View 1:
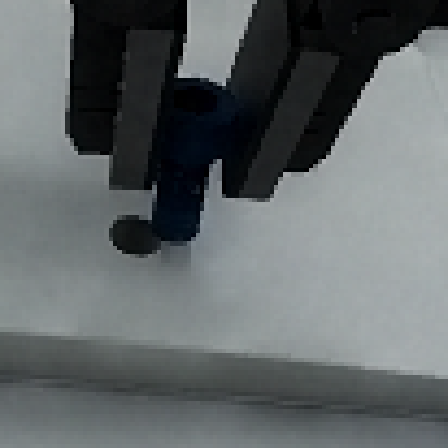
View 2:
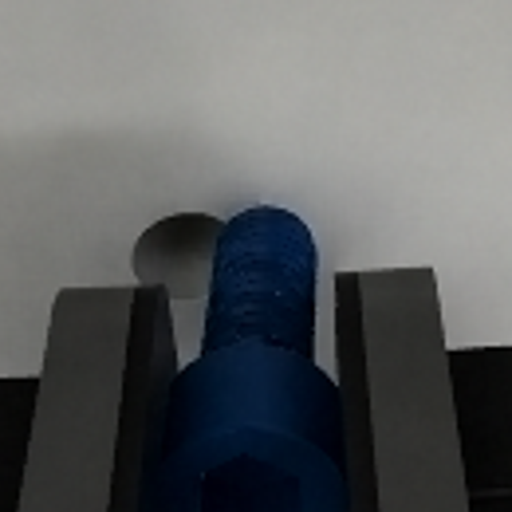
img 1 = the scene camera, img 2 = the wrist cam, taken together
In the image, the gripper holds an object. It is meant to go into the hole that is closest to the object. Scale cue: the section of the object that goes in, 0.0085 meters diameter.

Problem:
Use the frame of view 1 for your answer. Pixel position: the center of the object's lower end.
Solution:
x=174, y=229

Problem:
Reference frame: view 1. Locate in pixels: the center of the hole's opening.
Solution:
x=135, y=235

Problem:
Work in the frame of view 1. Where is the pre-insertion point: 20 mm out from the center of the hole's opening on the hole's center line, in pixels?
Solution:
x=162, y=153

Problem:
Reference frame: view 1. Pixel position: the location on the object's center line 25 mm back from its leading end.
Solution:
x=194, y=117

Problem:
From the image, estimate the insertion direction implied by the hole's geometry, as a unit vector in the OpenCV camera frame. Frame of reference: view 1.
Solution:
[-0.29, 0.46, 0.84]

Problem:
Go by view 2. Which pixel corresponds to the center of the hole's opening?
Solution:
x=188, y=259

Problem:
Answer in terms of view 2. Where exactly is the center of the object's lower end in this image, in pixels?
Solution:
x=266, y=248

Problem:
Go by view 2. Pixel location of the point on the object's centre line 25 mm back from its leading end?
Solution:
x=252, y=471

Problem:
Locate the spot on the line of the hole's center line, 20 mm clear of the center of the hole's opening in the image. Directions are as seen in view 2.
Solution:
x=197, y=435

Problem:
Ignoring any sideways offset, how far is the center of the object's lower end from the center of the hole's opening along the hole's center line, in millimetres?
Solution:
1 mm

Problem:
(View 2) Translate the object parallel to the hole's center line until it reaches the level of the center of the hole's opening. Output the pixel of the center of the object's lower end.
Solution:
x=265, y=237

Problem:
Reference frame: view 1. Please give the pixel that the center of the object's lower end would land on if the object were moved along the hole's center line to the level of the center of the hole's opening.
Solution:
x=172, y=234

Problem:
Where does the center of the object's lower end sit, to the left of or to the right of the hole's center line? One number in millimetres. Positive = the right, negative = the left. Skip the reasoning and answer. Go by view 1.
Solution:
+6

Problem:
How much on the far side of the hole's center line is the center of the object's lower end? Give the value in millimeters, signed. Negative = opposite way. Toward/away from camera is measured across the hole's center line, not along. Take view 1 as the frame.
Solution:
+3

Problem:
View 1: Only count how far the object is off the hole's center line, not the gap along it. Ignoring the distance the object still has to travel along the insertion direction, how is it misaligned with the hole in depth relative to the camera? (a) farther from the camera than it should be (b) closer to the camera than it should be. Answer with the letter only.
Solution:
a

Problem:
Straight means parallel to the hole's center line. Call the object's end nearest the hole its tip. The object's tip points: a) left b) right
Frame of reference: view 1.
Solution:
b

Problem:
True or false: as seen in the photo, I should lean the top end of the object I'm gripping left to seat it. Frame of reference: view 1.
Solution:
False

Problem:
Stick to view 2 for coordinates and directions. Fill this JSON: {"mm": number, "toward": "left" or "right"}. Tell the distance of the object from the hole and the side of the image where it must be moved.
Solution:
{"mm": 6, "toward": "left"}

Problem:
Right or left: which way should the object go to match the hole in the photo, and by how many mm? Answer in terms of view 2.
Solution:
Left, 6 mm
